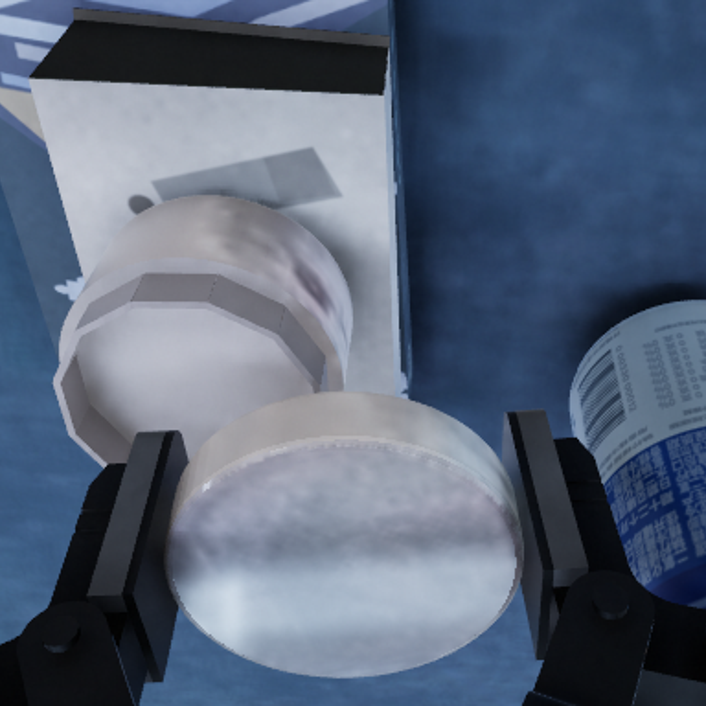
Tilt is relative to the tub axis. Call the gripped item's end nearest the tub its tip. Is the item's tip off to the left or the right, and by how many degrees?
The left, 4.7°
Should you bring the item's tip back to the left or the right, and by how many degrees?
The right, 4.7°
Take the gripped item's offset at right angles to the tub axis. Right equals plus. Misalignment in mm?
31.6 mm
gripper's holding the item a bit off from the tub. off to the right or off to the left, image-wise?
to the right
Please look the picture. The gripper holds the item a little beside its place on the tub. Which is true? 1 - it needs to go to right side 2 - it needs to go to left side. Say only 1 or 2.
2
